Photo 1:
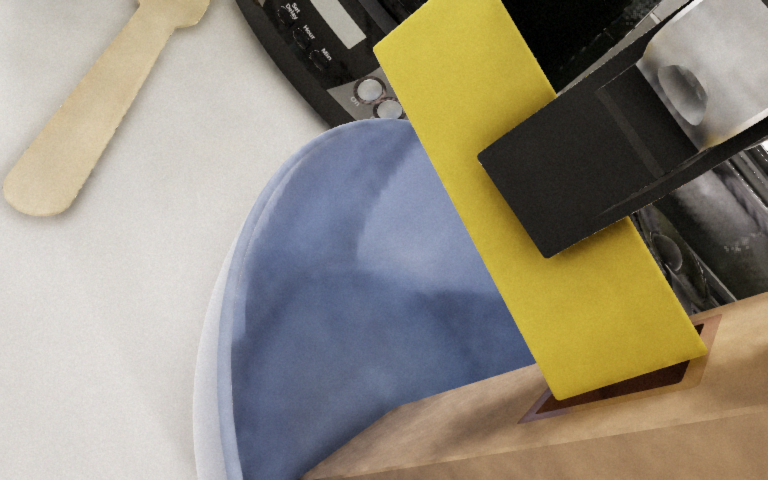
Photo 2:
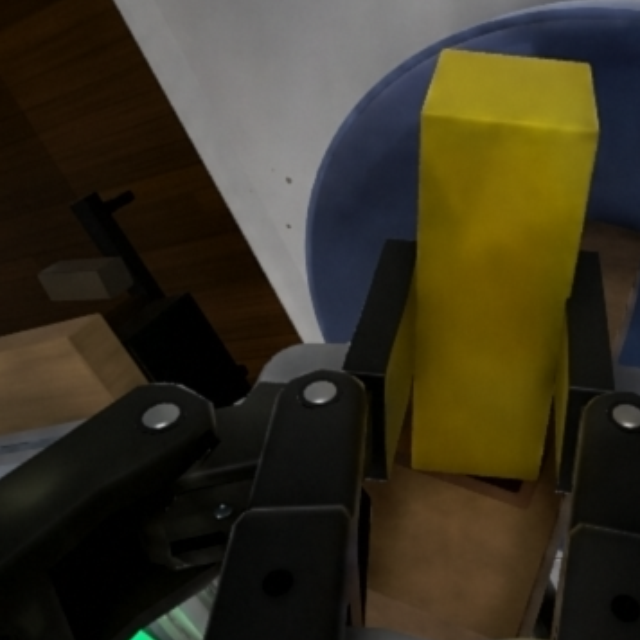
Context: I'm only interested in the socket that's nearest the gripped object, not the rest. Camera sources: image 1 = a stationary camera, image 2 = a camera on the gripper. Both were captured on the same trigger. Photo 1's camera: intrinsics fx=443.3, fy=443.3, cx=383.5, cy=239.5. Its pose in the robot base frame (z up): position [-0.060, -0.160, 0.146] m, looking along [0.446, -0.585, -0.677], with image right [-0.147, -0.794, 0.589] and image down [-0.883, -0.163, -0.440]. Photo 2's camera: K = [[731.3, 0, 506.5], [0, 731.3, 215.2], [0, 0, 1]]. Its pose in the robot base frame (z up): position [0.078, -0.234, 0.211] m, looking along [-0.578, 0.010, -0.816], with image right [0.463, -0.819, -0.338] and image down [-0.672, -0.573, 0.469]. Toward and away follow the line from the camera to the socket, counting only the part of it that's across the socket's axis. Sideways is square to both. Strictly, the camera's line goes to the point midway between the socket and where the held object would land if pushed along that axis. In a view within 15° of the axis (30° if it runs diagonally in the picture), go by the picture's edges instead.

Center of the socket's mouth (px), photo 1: (620, 368)
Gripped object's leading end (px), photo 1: (625, 357)
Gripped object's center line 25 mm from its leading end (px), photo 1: (563, 245)
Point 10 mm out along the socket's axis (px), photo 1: (593, 323)
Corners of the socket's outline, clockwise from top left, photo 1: (581, 359), (705, 322), (681, 382), (534, 414)
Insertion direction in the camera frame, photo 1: [0.46, 0.87, -0.17]
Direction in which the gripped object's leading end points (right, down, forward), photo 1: [0.43, 0.89, -0.16]
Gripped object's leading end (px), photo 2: (479, 426)
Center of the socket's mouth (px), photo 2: (478, 424)
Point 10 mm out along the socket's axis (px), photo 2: (481, 391)
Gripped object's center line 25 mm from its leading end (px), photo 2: (487, 342)
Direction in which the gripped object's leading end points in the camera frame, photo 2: [-0.09, 0.83, 0.55]
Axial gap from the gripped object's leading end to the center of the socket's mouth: 1.5 mm
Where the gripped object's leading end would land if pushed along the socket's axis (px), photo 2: (478, 430)
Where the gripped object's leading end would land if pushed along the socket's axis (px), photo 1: (629, 364)

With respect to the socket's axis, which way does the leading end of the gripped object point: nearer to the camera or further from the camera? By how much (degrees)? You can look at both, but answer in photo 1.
0°

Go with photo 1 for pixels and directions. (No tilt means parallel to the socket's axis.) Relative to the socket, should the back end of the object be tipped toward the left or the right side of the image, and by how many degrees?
Toward the left side, 2 degrees

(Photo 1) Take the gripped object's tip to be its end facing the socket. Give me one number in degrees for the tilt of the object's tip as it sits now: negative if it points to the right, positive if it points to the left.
+2°

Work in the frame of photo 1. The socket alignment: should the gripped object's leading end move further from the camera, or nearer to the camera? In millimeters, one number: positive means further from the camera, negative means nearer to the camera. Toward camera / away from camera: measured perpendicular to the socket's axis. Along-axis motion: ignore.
0.1

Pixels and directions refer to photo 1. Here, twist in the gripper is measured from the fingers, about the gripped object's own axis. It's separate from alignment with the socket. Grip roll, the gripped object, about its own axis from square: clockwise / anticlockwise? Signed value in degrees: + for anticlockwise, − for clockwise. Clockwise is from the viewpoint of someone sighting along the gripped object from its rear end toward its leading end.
0

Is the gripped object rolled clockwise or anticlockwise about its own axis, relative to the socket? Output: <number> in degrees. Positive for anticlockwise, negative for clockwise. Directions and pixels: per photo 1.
17
